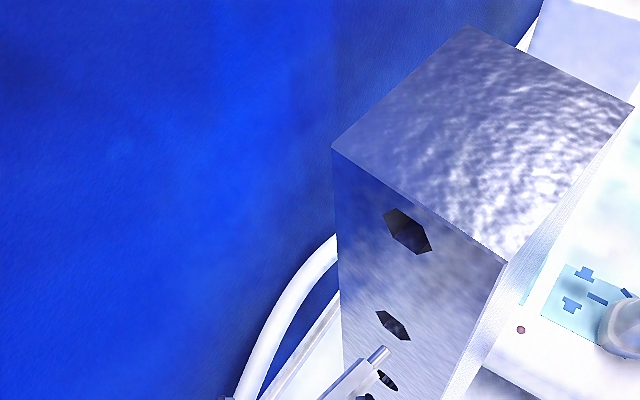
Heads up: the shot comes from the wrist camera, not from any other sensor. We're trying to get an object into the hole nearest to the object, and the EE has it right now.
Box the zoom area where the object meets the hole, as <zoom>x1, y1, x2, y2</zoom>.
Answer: <zoom>310, 250, 460, 400</zoom>
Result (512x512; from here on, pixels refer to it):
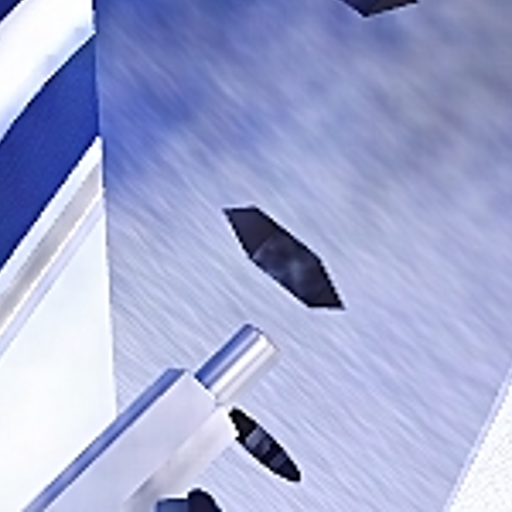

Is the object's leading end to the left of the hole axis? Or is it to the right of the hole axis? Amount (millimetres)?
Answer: Right, 2.3 mm

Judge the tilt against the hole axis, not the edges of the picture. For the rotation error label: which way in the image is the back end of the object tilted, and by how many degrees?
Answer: Left, 4°

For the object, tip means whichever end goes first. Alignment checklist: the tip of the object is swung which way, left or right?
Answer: right

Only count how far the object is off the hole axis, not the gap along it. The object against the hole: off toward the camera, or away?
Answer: toward the camera

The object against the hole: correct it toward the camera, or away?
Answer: away

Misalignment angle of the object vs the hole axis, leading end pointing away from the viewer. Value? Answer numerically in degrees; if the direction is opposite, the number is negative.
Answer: 0

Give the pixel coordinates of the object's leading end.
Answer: (263, 341)

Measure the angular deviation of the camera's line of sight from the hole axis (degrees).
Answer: 72 deg

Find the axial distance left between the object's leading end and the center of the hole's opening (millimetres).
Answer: 5.2 mm

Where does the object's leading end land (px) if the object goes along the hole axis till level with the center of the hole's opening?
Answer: (319, 277)
